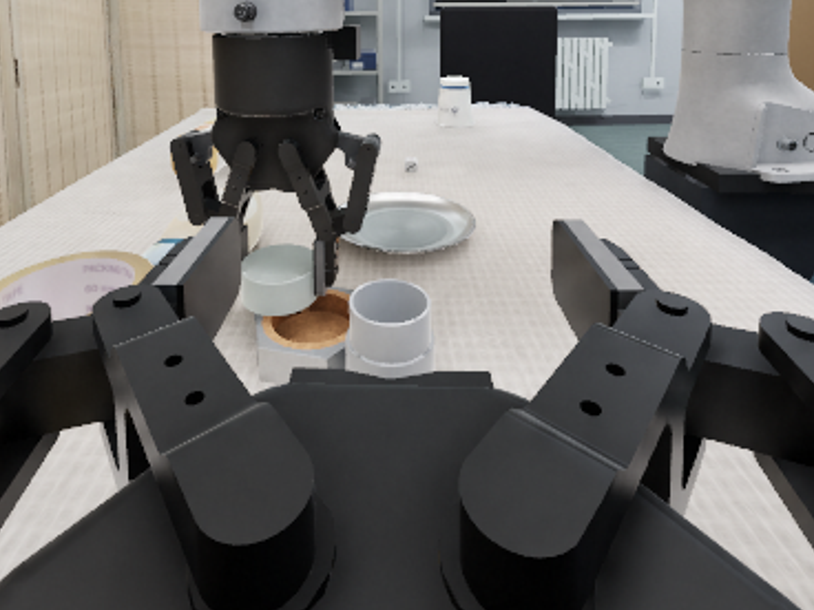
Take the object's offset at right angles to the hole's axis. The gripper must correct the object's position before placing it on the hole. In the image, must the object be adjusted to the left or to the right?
To the right
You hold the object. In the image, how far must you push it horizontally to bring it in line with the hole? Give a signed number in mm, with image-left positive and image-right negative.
-20.7 mm
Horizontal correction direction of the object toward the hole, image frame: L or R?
R
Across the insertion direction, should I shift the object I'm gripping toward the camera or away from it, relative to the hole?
I should shift it toward the camera.
